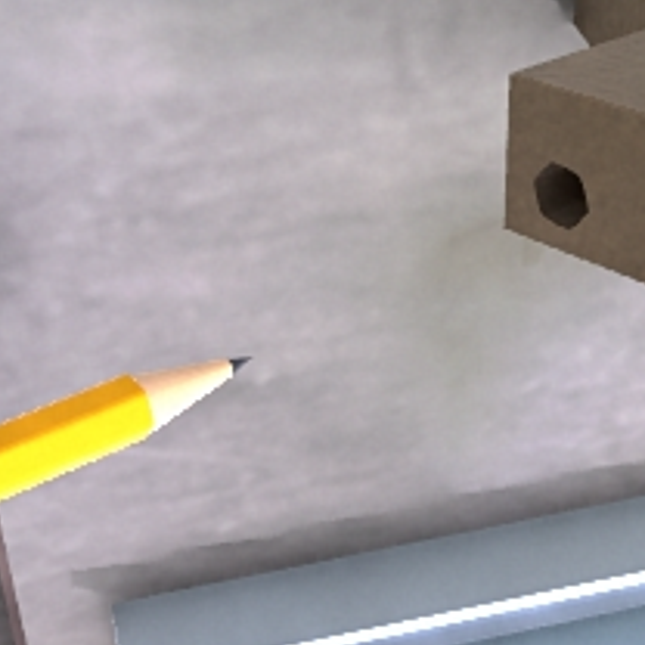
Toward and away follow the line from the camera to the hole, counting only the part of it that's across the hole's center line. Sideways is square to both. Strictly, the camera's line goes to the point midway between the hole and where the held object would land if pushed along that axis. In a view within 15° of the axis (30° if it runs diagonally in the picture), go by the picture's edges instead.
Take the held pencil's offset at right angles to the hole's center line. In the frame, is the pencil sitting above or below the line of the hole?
Below
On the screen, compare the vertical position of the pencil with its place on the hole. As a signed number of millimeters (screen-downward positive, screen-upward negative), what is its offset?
+3.7 mm
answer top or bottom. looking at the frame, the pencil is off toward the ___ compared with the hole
bottom
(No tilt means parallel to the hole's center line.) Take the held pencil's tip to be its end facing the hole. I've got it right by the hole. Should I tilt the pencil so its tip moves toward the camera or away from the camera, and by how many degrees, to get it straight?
Tip away from the camera, 2°
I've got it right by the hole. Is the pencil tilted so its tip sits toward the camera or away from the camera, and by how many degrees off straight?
Tip toward the camera, 2°
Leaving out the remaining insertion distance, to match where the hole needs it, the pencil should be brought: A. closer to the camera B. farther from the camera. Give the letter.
A
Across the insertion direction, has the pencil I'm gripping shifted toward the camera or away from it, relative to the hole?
It has shifted away from the camera.
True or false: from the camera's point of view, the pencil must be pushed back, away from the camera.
False
